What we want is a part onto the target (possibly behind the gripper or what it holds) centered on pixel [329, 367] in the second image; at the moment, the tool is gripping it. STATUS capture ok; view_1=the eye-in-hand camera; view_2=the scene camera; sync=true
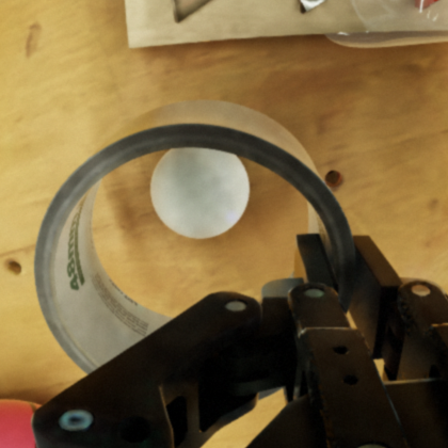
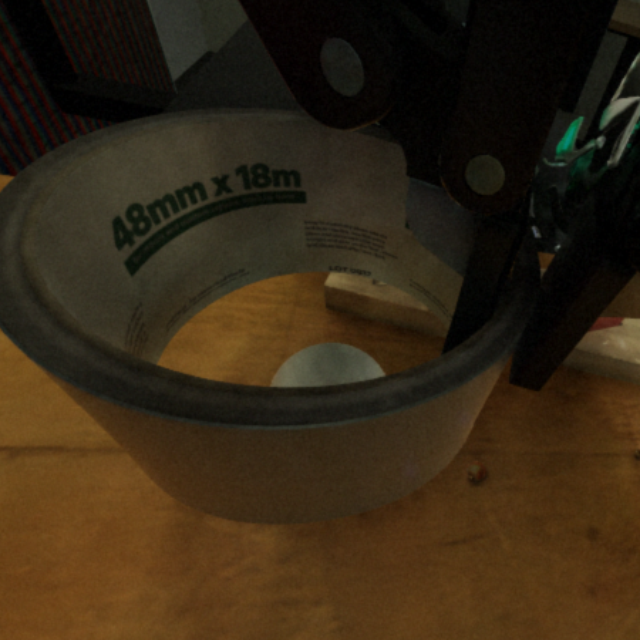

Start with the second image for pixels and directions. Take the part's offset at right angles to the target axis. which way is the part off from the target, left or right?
left
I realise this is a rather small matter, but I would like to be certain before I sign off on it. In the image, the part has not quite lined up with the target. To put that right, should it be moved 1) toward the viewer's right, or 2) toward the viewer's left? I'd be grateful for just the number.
1
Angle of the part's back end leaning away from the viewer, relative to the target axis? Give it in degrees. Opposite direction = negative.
0
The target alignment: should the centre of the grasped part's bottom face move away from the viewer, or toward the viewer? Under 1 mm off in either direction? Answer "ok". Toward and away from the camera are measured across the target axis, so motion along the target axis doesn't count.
Away
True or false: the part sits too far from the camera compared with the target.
False
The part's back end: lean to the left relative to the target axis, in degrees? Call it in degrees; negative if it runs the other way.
0
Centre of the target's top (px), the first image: (196, 203)
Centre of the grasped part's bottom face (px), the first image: (197, 224)
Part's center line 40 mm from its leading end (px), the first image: (189, 270)
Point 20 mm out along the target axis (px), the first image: (193, 221)
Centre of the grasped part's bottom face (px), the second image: (324, 361)
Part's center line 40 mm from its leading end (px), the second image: (316, 247)
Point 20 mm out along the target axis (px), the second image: (327, 324)
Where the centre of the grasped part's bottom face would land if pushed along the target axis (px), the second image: (326, 379)
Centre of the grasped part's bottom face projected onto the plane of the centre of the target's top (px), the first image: (199, 215)
